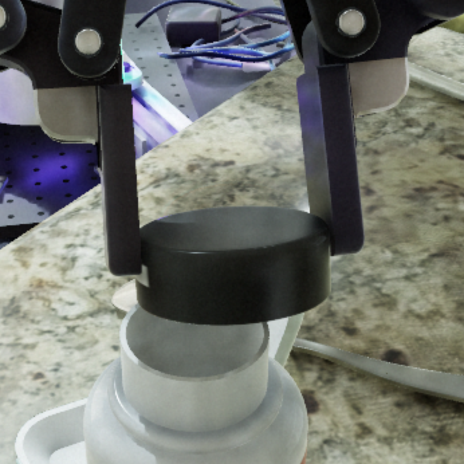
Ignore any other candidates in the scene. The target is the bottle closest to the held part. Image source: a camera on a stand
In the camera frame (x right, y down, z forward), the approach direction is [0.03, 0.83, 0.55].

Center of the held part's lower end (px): (233, 293)
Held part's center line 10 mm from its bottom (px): (230, 247)
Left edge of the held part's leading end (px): (137, 299)
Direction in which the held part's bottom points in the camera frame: [0.08, 0.97, 0.24]
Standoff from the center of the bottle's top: 9.3 mm
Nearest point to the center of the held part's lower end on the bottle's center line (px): (193, 296)
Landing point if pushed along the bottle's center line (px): (232, 328)
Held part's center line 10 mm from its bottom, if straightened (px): (234, 254)
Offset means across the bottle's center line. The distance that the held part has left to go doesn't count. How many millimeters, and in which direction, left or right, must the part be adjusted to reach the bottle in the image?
8.1 mm, left
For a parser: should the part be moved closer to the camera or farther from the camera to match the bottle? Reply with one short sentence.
It should be moved closer to the camera.
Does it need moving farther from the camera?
No.
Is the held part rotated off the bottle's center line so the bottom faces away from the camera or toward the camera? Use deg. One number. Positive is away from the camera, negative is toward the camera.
-19
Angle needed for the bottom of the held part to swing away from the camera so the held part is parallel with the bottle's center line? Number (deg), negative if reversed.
19
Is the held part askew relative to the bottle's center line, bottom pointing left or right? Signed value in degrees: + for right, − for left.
4
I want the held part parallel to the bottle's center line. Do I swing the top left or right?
Right
